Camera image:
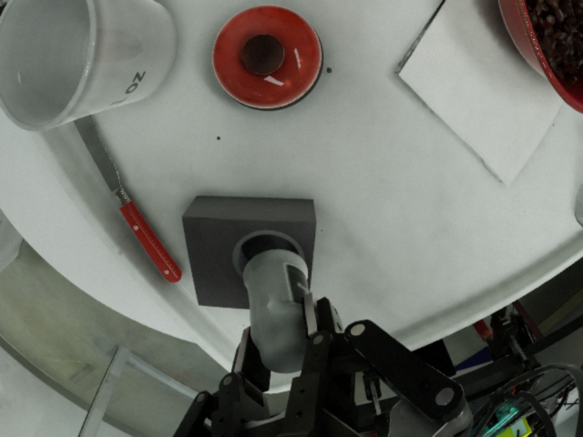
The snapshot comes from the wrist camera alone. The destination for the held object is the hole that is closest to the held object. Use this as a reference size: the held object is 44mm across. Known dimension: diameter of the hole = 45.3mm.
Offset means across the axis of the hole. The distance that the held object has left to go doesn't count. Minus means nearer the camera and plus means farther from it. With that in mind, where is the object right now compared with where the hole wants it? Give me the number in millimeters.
+2 mm
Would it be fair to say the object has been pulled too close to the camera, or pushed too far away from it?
pushed
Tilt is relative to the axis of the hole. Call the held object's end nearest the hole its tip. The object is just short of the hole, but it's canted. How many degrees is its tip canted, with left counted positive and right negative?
+9°
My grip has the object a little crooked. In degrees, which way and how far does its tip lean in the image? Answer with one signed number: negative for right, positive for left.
9°
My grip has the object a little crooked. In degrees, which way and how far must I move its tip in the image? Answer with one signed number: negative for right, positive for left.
-9°
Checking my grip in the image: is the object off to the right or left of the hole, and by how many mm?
Right, 6 mm
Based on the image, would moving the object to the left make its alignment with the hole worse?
No
